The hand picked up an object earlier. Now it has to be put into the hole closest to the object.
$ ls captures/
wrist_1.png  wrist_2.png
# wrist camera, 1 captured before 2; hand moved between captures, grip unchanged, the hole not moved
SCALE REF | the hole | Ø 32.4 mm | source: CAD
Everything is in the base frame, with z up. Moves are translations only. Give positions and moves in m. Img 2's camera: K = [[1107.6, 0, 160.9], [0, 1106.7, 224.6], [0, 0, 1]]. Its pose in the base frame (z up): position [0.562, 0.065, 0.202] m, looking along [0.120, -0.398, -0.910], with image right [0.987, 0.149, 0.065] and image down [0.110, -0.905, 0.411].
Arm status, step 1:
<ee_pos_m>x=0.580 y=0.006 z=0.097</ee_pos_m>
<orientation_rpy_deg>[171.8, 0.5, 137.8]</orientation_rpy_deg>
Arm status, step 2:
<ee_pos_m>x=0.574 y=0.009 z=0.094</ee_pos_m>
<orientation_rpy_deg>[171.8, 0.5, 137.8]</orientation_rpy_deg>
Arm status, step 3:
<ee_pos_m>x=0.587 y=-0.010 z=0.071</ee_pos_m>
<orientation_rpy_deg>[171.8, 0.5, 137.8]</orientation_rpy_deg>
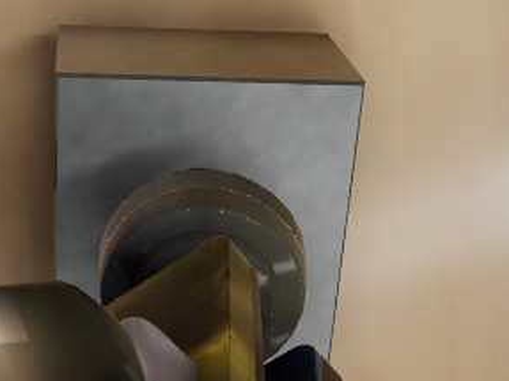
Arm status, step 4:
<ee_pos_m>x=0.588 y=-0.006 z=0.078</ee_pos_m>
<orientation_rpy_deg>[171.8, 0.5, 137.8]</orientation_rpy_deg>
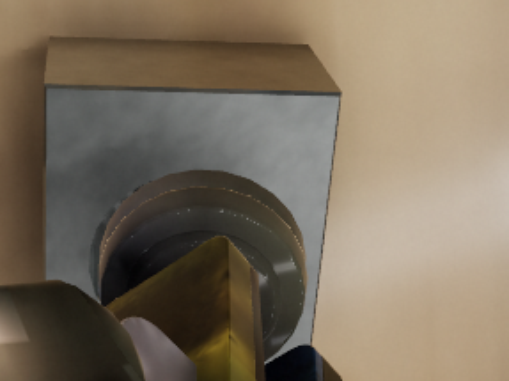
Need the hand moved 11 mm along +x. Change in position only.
x=0.011 y=0.000 z=0.000

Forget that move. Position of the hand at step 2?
x=0.574 y=0.009 z=0.094
